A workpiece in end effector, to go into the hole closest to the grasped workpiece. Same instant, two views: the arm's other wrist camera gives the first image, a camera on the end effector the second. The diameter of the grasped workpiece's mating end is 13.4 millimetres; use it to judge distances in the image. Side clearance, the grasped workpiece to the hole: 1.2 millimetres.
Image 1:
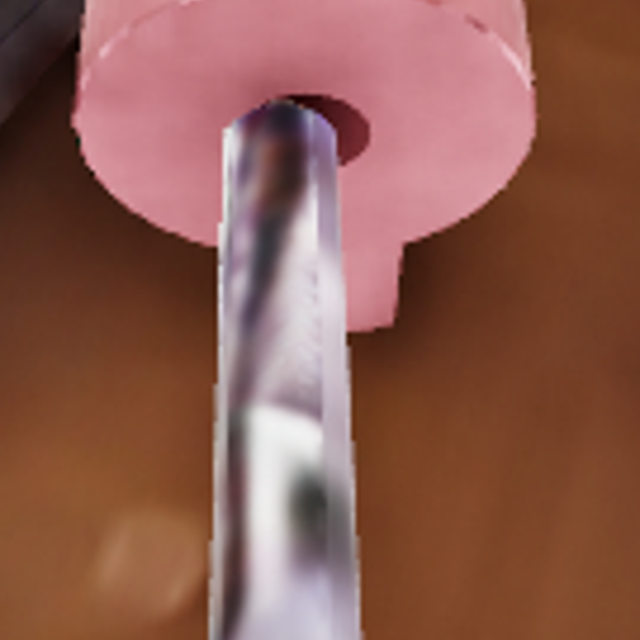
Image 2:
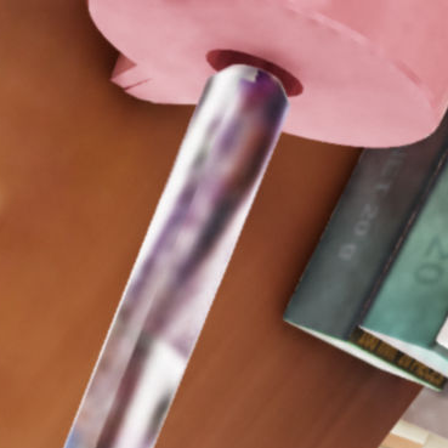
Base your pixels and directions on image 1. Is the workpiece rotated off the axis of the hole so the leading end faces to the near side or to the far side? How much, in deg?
1 deg to the far side

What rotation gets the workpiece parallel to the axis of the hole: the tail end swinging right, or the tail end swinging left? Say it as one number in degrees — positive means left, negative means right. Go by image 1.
1

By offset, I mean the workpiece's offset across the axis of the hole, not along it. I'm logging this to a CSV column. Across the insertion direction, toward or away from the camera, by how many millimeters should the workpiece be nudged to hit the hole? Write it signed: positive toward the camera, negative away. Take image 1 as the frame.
-4

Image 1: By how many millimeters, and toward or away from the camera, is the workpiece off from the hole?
4 mm toward the camera.
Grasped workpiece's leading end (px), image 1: (280, 124)
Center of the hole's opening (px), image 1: (305, 134)
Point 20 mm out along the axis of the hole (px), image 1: (306, 277)
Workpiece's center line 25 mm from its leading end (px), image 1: (282, 307)
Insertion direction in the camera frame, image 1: [-0.01, -0.76, 0.65]
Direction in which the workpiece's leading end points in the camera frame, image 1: [-0.02, -0.75, 0.66]
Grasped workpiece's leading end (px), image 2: (255, 76)
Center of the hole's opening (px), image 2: (253, 74)
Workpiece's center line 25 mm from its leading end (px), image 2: (188, 244)
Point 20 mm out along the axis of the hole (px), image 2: (199, 203)
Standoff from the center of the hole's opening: 2 mm
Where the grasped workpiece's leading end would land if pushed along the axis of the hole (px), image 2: (260, 64)
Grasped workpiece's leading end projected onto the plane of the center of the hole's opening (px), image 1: (280, 112)
